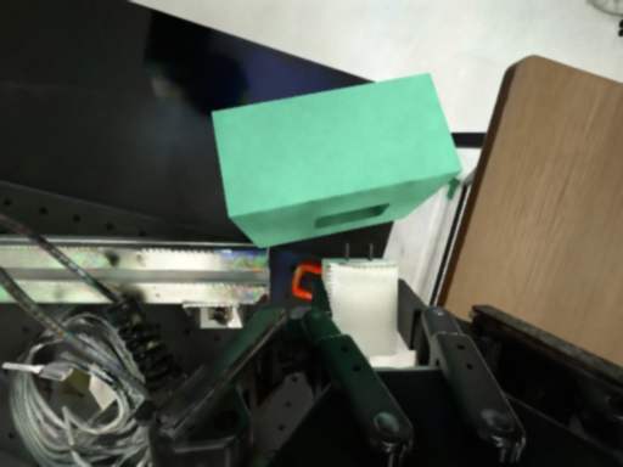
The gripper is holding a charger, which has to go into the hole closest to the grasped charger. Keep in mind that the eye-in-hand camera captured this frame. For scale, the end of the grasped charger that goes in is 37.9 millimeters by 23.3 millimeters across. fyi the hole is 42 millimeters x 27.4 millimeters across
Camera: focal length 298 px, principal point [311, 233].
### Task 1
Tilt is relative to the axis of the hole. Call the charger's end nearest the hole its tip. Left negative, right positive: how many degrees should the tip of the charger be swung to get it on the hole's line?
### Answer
-14°
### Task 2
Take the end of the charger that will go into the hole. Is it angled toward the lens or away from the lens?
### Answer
Toward the lens
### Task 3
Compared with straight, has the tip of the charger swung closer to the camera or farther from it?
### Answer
closer
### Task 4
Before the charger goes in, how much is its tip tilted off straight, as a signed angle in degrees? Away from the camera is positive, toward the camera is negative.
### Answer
-10°
